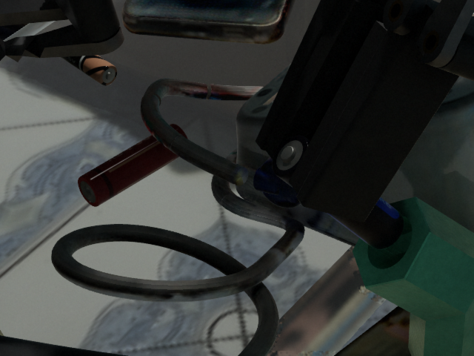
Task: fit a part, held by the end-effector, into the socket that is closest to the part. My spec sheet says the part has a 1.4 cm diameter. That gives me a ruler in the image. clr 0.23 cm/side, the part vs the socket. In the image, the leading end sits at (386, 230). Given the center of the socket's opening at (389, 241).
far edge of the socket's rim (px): (373, 232)
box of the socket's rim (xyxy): [367, 215, 412, 268]
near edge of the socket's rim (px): (406, 251)
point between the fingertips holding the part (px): (312, 172)
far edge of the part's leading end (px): (374, 222)
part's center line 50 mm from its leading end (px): (286, 153)
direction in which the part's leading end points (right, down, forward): [0.65, 0.48, 0.59]
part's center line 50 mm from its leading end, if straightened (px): (274, 163)
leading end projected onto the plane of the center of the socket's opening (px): (392, 233)

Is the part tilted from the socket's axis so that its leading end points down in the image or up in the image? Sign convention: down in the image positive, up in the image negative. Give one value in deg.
5

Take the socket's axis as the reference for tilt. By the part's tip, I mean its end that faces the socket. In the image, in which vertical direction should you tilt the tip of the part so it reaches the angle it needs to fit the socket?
Up

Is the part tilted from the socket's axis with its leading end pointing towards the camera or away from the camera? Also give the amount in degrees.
away, 3°

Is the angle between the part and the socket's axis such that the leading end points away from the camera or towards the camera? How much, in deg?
away, 3°
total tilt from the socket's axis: 6°
